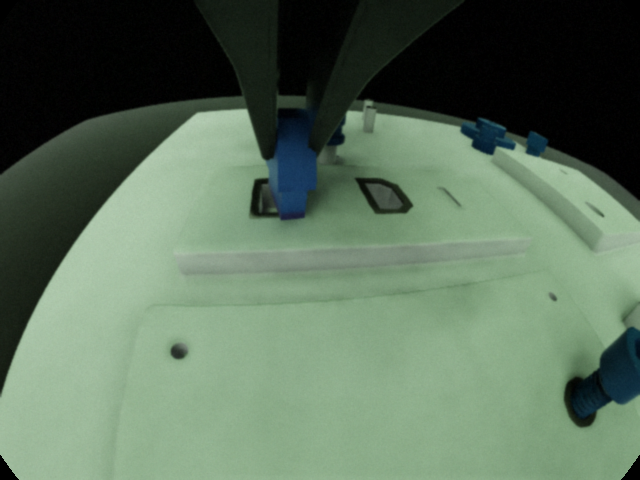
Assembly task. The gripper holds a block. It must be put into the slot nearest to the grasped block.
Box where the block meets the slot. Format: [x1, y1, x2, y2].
[190, 70, 410, 290]
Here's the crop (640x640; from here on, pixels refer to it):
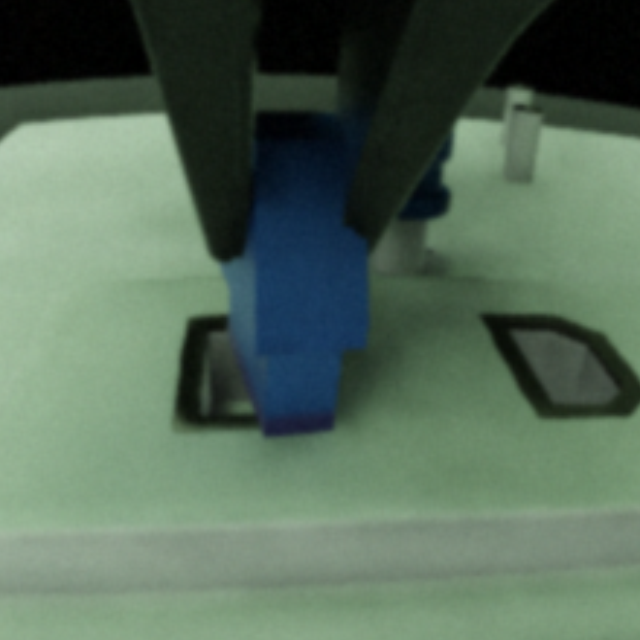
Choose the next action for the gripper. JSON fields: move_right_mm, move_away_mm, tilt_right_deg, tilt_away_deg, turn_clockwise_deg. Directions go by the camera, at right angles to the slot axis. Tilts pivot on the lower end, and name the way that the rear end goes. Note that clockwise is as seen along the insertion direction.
{"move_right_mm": -4.0, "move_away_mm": 4.8, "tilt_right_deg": -3, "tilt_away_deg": 3, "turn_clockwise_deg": 11}
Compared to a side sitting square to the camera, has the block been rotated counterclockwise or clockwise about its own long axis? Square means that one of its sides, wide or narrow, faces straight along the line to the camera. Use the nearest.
Counterclockwise
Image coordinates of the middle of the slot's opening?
(237, 364)
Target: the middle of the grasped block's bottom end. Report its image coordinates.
(276, 379)
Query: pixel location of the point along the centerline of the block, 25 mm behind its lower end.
(295, 135)
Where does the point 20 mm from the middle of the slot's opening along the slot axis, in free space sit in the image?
(234, 181)
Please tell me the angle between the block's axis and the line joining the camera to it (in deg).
57°
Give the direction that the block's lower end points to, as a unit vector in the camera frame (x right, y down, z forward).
[-0.13, 0.75, 0.65]
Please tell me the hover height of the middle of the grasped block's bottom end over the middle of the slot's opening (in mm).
0.9 mm
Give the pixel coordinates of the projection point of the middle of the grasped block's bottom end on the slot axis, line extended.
(237, 357)
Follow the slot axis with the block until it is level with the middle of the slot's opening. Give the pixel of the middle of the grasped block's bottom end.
(276, 386)
